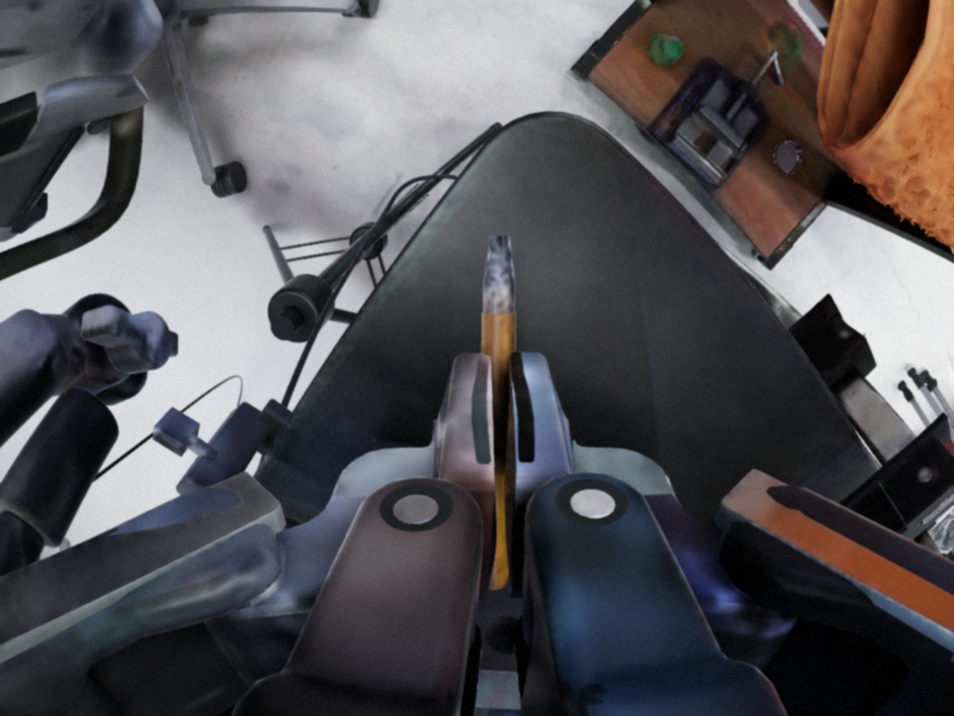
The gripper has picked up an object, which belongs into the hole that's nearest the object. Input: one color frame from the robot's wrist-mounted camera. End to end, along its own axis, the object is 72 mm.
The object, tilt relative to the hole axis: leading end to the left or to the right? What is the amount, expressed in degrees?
Right, 10°
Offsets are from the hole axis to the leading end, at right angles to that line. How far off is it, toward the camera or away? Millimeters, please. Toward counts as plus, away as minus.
-6.7 mm
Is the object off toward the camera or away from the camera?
away from the camera
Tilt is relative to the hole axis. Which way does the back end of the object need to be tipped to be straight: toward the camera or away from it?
The back end needs to be tipped toward the camera.
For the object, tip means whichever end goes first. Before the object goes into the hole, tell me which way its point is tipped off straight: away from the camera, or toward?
Toward
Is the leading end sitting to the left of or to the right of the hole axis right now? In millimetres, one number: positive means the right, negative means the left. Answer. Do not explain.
-6.1
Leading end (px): (493, 583)
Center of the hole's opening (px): (506, 634)
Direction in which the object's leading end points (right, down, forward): [0.00, 0.97, 0.26]
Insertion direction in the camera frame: [-0.12, 0.87, 0.48]
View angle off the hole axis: 29°
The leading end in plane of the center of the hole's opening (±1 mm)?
No
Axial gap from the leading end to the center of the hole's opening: 9.3 mm
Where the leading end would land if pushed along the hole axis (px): (487, 604)
